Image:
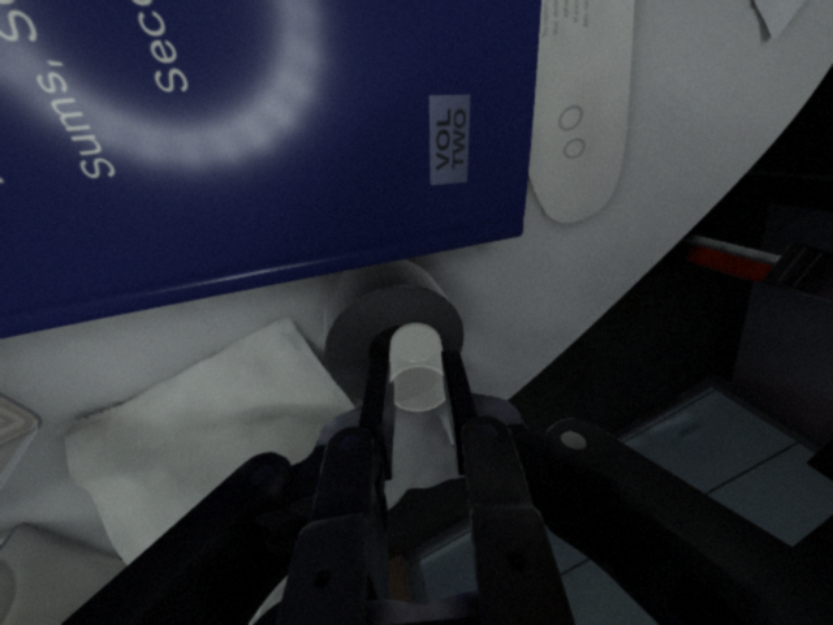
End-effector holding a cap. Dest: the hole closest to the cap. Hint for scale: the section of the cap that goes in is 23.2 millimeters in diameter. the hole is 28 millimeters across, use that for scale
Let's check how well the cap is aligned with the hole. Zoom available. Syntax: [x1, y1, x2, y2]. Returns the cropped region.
[330, 270, 490, 430]
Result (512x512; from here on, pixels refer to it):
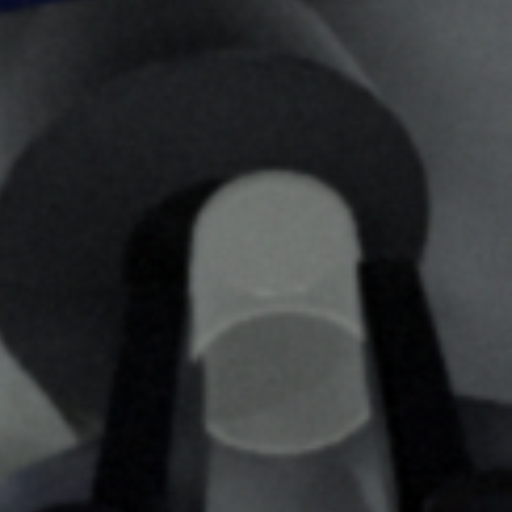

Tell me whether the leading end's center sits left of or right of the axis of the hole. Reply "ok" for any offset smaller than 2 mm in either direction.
Right

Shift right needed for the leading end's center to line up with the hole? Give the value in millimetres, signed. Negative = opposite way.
-9

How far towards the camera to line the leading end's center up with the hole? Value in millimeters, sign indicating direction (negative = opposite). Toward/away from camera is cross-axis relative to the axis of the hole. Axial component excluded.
-4

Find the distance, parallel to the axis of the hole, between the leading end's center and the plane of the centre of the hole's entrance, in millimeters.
5 mm

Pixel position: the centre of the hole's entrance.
x=217, y=259

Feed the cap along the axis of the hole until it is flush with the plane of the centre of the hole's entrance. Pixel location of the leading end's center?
x=264, y=214

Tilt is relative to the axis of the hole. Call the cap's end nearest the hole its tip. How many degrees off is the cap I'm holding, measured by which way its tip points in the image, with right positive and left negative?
12.3°

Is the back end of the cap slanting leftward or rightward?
It slants leftward.

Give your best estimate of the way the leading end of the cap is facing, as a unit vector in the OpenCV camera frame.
[-0.04, -0.51, 0.86]

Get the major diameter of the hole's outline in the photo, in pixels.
192 px

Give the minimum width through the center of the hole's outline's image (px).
149 px

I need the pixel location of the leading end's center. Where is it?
x=274, y=235

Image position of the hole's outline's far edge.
x=245, y=325

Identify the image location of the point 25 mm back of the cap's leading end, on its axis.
x=281, y=359

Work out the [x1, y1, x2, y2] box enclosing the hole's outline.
[122, 178, 308, 333]

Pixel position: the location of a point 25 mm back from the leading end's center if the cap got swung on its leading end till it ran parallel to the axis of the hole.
x=327, y=352
